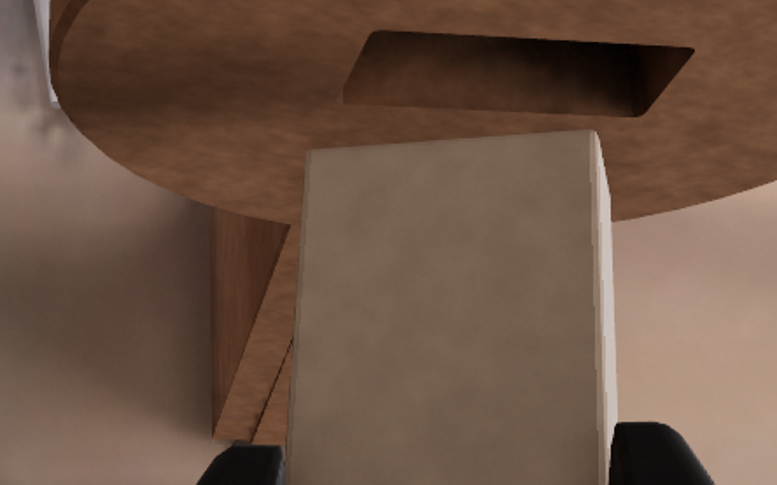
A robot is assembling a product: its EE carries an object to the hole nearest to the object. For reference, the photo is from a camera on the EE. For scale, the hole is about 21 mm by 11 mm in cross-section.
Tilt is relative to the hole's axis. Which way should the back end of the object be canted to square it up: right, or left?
It should be canted right.
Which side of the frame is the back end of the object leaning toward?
Left
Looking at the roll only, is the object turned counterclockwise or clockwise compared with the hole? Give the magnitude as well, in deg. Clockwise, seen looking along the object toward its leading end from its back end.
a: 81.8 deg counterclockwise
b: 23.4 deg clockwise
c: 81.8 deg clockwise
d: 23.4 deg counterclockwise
d
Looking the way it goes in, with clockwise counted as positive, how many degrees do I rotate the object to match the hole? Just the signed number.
+23.4
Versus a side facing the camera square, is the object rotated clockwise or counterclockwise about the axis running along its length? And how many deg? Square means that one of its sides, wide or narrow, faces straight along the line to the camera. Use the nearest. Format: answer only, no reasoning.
9.4 deg counterclockwise
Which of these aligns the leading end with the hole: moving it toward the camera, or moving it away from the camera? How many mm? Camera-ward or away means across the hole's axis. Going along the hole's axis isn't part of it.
0.5 mm away
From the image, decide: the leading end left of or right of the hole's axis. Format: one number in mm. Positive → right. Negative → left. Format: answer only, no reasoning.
-3.9
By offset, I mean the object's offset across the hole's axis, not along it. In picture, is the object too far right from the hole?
No
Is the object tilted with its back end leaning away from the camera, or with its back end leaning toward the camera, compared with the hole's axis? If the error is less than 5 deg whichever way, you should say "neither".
Toward
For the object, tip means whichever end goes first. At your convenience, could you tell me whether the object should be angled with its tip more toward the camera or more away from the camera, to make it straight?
Toward
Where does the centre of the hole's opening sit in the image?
(513,76)
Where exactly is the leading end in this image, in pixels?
(459,171)
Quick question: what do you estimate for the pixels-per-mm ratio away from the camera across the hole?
6.5
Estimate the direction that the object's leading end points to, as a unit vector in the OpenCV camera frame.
[0.02, -0.78, 0.62]
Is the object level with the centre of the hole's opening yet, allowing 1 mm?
No
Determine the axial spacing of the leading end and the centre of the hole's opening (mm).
6.4
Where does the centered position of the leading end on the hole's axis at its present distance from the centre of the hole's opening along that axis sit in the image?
(521,169)
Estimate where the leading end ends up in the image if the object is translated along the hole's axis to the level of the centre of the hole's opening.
(452,77)
